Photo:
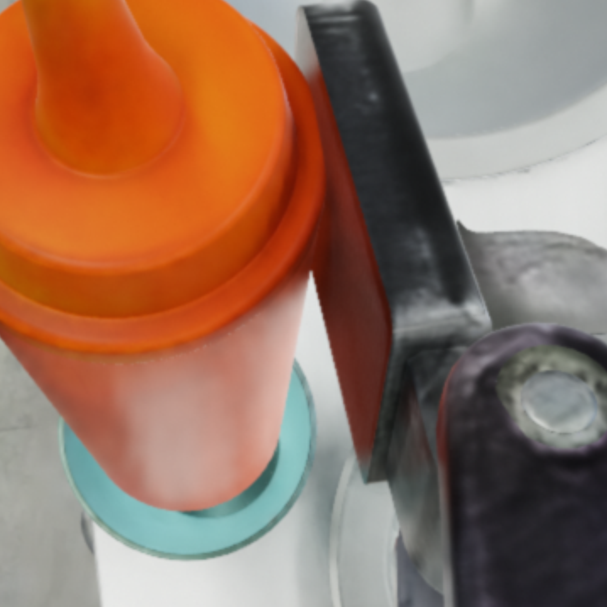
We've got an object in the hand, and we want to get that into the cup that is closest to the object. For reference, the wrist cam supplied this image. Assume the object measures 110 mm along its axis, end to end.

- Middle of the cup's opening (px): [185, 429]
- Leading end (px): [184, 416]
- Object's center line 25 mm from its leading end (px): [173, 373]
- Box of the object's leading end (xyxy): [88, 325, 281, 512]
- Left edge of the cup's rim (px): [63, 430]
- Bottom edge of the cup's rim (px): [185, 555]
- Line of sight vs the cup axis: 6°
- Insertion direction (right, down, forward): [0.08, 0.07, 0.99]
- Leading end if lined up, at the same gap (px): [183, 427]
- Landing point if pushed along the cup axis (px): [186, 418]
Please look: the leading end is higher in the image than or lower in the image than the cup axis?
Higher
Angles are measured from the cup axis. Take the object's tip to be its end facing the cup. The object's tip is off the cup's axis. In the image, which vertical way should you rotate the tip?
Up
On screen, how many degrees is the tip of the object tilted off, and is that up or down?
11°, down
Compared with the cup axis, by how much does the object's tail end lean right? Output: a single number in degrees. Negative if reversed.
1
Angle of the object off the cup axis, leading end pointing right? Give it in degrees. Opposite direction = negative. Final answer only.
-1
